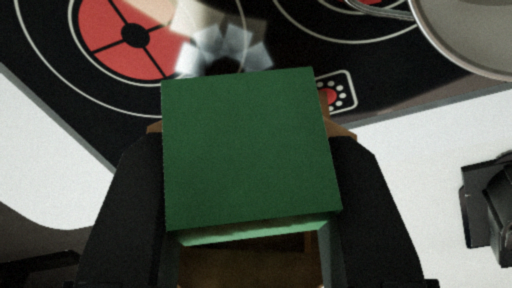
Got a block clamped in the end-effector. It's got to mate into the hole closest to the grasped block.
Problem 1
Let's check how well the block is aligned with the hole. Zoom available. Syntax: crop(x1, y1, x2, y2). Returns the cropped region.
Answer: crop(90, 28, 350, 288)
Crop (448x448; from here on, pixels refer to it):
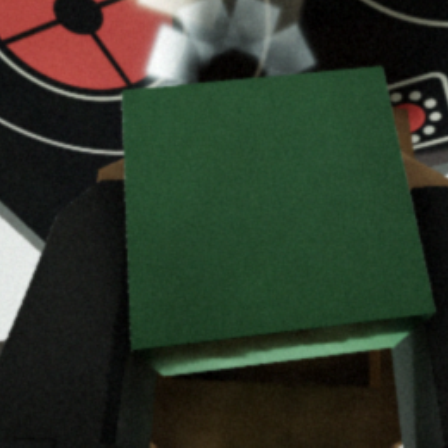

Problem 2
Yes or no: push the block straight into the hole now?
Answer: No. Turn the block 10 degrees clockwise, as seen from its rear end. Then slide it straight in.

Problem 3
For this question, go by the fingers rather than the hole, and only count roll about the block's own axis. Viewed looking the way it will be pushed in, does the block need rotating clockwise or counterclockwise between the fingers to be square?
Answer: clockwise

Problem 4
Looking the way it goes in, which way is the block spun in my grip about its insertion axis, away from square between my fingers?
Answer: Counterclockwise

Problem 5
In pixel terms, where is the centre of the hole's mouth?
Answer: (274, 277)

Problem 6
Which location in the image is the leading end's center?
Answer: (268, 251)

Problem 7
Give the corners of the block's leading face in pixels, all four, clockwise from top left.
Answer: (150, 165), (359, 144), (398, 346), (162, 376)

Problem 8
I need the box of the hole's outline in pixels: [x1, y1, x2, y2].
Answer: [157, 180, 380, 387]

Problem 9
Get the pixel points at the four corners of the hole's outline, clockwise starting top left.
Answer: (180, 180), (377, 188), (380, 387), (157, 378)

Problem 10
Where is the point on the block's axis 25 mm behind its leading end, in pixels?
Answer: (268, 196)

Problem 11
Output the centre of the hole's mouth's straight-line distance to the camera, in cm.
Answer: 12.6 cm

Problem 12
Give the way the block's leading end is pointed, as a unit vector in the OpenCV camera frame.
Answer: [-0.03, 0.37, 0.93]

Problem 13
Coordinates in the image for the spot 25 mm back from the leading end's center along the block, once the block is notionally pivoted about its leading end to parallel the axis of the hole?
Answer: (265, 196)

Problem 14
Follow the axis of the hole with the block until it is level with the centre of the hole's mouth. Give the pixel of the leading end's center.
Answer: (269, 276)

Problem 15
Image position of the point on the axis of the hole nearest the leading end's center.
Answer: (273, 252)
